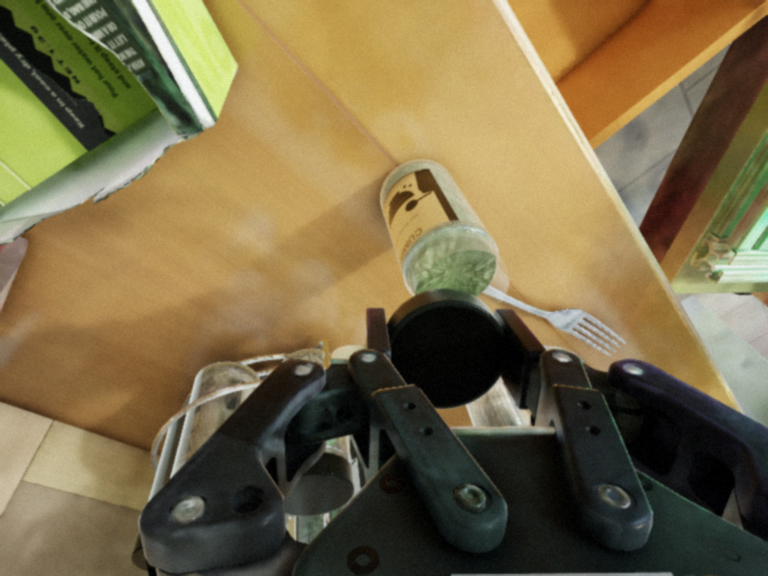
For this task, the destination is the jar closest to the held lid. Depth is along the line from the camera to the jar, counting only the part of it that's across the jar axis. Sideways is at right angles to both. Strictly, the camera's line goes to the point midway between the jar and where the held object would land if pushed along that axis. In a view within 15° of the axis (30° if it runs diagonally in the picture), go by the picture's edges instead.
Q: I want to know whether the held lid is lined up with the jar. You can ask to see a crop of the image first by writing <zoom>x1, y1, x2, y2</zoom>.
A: <zoom>270, 190, 520, 440</zoom>
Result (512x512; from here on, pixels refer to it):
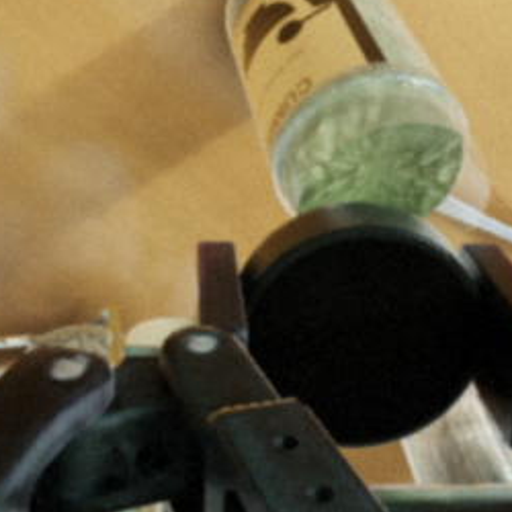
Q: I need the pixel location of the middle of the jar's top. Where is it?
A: [377, 171]
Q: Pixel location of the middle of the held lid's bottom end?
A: [350, 311]
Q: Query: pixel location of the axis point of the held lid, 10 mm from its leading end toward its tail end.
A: [358, 338]
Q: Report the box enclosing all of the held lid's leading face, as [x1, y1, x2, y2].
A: [231, 201, 468, 412]
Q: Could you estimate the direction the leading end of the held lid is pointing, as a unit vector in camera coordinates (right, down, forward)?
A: [-0.04, -0.36, 0.93]
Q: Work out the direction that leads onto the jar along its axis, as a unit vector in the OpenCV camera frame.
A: [-0.15, -0.61, 0.78]
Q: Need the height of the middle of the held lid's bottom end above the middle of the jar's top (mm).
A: 29 mm
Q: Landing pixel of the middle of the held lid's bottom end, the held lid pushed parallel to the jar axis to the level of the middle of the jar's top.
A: [315, 215]
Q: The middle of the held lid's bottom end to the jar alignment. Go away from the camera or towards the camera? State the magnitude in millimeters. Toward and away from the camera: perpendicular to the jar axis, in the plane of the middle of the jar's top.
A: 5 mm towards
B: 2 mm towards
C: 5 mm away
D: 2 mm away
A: A
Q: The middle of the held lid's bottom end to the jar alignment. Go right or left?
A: right
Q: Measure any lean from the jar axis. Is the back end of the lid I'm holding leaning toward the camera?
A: Yes.
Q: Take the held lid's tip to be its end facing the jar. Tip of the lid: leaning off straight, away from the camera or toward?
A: Away
